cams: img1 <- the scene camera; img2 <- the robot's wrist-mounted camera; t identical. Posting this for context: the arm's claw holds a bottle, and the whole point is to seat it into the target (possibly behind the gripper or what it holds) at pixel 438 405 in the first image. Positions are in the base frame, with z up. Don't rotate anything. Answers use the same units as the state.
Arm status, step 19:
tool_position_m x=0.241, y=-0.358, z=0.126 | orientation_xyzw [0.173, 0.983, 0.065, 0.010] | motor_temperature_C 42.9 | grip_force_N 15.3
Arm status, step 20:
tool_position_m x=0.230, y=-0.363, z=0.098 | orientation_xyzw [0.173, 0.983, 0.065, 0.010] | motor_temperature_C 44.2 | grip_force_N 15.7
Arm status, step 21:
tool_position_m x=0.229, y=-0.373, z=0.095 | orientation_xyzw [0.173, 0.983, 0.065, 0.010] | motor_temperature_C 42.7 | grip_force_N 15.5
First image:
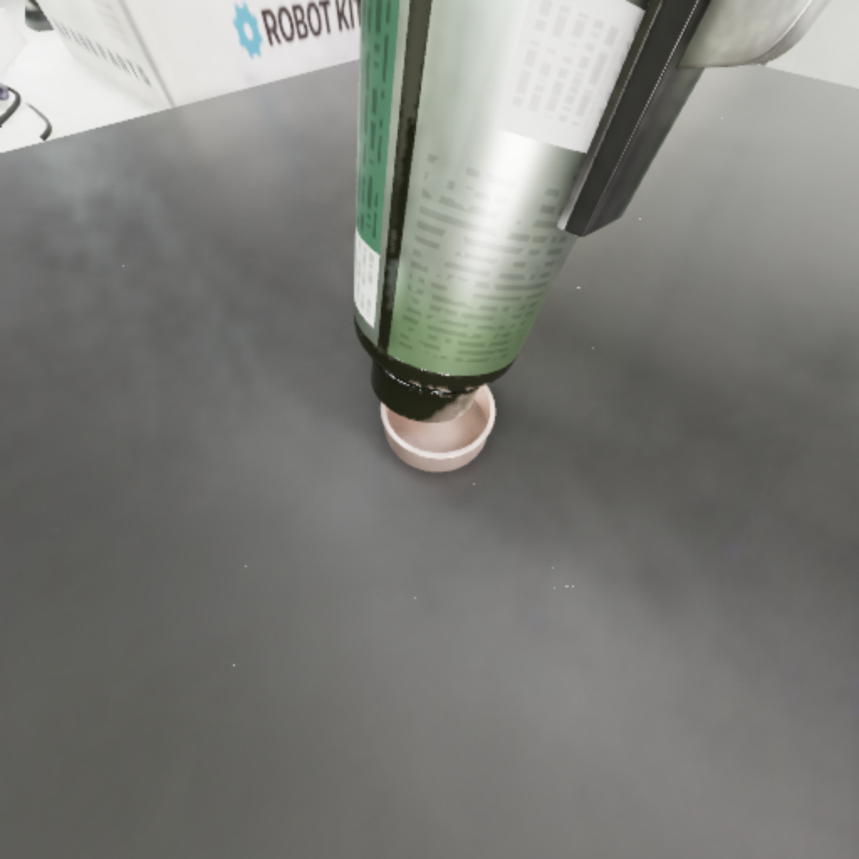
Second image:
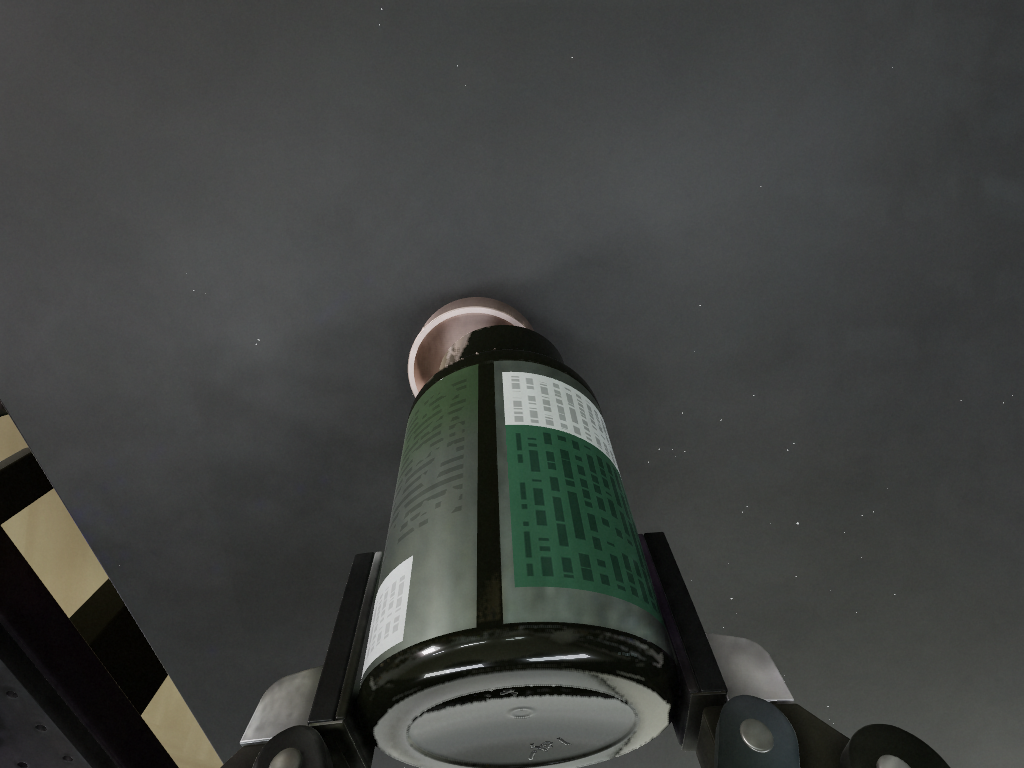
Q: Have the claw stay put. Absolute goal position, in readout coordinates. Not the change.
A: x=0.229, y=-0.373, z=0.095
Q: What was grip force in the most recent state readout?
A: 15.5 N
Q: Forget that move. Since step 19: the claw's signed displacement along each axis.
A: x=-0.012, y=-0.015, z=-0.031
